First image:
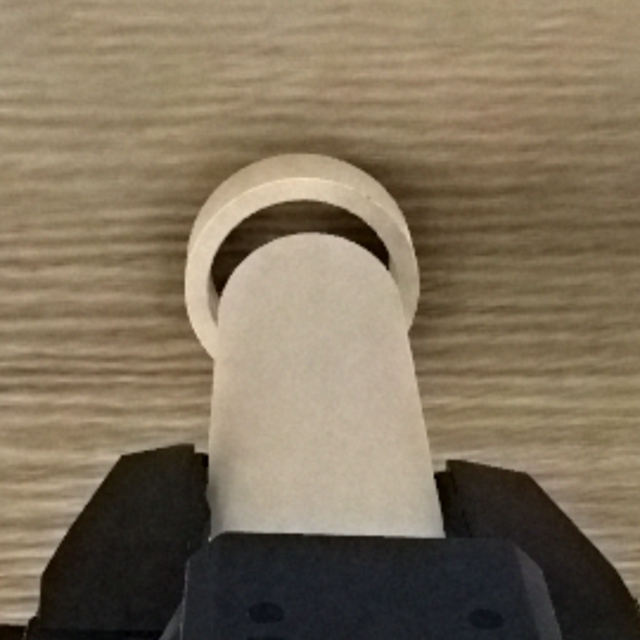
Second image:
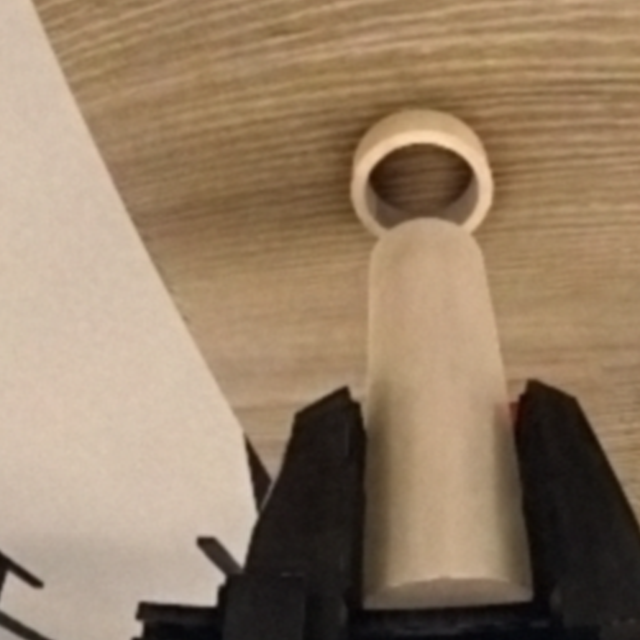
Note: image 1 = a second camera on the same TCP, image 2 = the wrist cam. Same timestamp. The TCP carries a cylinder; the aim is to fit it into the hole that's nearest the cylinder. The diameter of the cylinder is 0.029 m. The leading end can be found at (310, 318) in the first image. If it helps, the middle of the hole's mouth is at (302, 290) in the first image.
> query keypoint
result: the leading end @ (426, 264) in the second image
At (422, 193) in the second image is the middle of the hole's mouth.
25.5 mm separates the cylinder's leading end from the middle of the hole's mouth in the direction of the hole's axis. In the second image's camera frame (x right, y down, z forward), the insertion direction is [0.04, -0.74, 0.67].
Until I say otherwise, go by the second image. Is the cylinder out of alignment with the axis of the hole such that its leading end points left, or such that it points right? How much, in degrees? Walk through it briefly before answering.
Leading end at (426, 264)
50 mm back along its center line: (438, 418)
If it were straight, that would be at (435, 421)
The difference has a component of 2.7 px right
At about 4.96 px/mm, that's 2.7 / 4.96 = 0.5 mm
Its back end leans asin(0.5 / 50) = 1° that way, so its leading end points left
=> 1 degree left

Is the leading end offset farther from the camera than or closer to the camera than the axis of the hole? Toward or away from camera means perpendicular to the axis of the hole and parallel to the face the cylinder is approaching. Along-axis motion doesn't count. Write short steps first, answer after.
The second image: leading end at (426, 264), hole at (422, 193)
The first image: leading end at (310, 318), hole at (302, 290)
Let g be the gap along the axis, d the offset away from the second image's camera, and s the offset to the right in the second image
s ≈ -0.4 mm
In the second image it looks 18.2 mm out along the axis: 0.53 g + 0.85 d = 18.2
In the first image it looks 4.6 mm out along the axis: 0.37 g - 0.92 d - 0.1 s = 4.6
Solving: g = 25.7 mm, d = 5.4 mm
=> farther

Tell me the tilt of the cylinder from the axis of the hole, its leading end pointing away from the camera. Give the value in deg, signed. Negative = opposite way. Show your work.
Leading end at (426, 264)
50 mm back along its center line: (438, 418)
If it were straight, that would be at (435, 421)
The difference has a component of 2.3 px closer to the camera
At about 2.93 px/mm, that's 2.3 / 2.93 = 0.8 mm
Its back end leans asin(0.8 / 50) = 1° that way, so its leading end points farther from the camera
=> 1
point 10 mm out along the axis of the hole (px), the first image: (303, 312)
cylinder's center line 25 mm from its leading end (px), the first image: (314, 389)
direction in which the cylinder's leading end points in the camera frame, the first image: [0.00, -0.40, 0.92]
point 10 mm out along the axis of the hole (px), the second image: (423, 213)
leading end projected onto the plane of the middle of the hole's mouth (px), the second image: (422, 209)
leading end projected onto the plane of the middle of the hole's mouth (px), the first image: (305, 261)
